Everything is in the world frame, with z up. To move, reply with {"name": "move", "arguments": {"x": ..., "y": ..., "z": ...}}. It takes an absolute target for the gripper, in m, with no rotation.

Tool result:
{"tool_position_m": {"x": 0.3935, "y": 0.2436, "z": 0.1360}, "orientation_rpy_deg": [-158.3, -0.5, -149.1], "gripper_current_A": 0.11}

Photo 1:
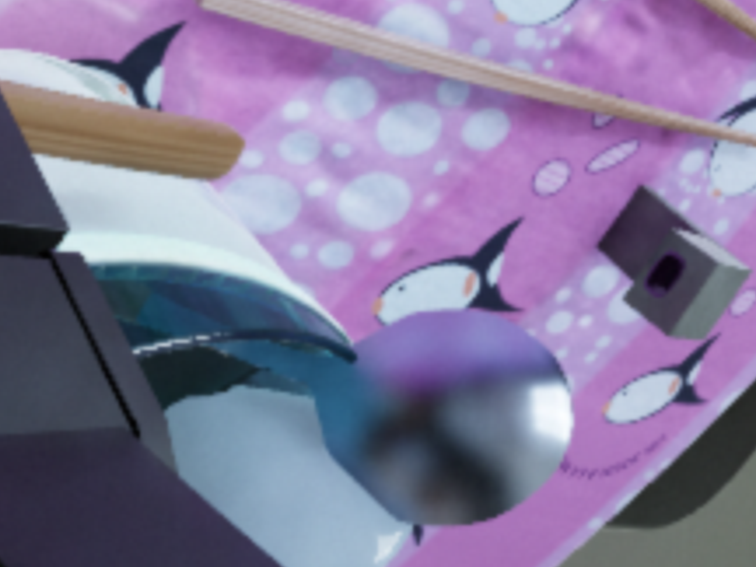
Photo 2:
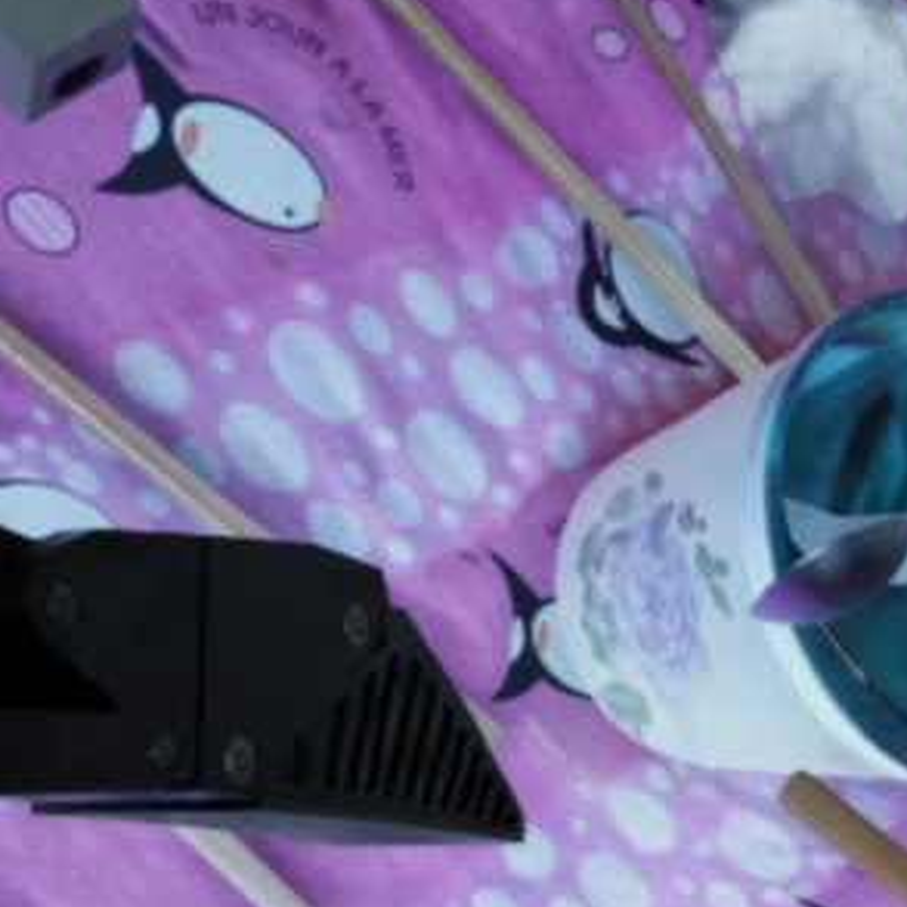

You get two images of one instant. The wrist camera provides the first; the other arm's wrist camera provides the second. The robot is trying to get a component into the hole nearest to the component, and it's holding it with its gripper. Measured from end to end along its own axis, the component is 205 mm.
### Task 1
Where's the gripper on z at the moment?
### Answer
0.1360

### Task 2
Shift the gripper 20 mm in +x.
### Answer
{"name": "move", "arguments": {"x": 0.4135, "y": 0.2436, "z": 0.1360}}
